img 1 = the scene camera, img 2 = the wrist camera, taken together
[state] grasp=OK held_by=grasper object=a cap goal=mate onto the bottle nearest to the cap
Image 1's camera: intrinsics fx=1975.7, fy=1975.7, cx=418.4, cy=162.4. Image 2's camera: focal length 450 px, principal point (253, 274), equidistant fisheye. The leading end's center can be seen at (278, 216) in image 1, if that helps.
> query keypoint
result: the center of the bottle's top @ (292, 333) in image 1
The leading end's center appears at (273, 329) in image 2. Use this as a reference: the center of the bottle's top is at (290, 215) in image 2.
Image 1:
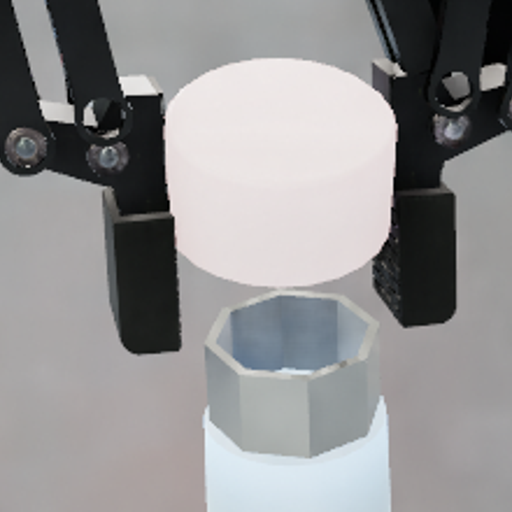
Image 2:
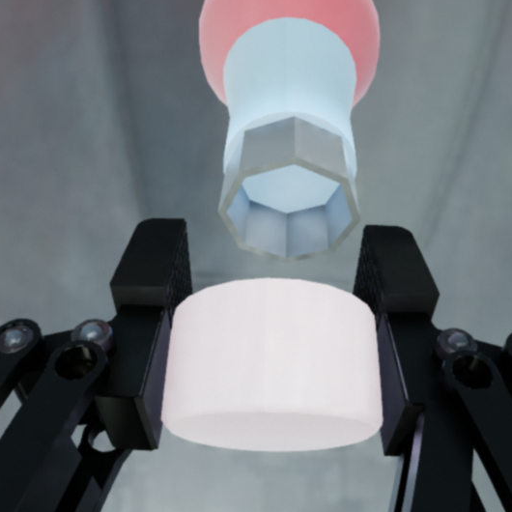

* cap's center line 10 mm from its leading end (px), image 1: (280, 155)
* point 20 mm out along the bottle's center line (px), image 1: (288, 206)
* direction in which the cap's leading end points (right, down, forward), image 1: [-0.06, 0.82, 0.58]
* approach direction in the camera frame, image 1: [0.00, 0.89, 0.45]
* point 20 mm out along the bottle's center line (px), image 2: (288, 310)
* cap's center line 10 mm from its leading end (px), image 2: (272, 394)
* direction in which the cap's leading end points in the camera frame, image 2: [0.03, -0.86, 0.52]
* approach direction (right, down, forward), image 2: [0.06, -0.76, 0.64]
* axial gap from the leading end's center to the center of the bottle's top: 21 mm
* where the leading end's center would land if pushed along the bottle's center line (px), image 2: (277, 231)
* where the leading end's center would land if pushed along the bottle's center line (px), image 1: (283, 349)
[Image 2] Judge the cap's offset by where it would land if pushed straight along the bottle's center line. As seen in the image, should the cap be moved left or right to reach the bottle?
Right
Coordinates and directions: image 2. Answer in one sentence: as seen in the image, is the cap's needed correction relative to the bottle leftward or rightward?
Its needed correction is rightward.
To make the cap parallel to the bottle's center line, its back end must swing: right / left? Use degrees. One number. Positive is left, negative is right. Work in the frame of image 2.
1
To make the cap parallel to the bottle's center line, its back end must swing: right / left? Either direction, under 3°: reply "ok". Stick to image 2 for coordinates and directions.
ok
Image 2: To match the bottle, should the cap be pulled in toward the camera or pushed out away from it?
Pulled in
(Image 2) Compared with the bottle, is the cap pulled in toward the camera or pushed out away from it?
Pushed out
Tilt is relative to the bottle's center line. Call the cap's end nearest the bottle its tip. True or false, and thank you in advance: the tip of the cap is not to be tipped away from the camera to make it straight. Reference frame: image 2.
False
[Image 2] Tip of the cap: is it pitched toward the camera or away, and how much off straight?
Toward, 9°
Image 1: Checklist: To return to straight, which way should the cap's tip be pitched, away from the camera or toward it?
The tip should be pitched 9° toward the camera.
